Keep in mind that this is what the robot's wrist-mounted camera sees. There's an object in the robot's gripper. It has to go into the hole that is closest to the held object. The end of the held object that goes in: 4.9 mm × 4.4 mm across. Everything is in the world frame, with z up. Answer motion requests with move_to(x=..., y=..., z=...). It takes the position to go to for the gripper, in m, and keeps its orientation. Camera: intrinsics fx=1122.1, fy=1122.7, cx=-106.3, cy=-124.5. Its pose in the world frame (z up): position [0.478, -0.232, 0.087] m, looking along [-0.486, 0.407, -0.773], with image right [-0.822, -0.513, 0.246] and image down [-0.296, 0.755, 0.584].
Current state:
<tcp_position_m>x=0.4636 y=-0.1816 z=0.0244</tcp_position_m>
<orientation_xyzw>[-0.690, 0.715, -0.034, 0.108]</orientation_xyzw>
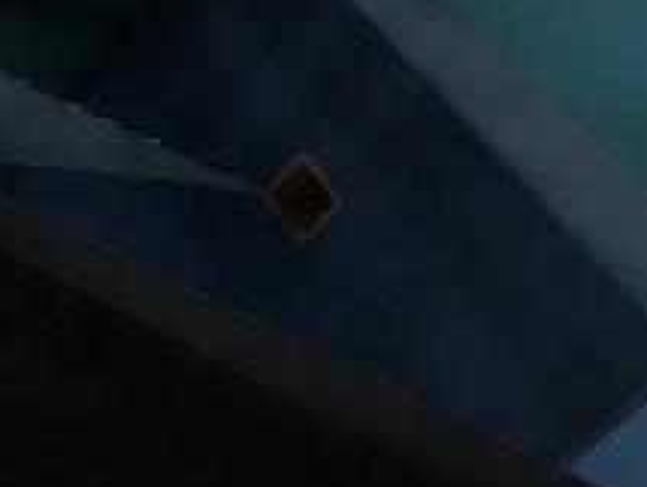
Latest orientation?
[-0.690, 0.715, -0.034, 0.108]
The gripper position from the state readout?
x=0.4636 y=-0.1816 z=0.0244
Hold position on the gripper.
move_to(x=0.4636, y=-0.1816, z=0.0244)
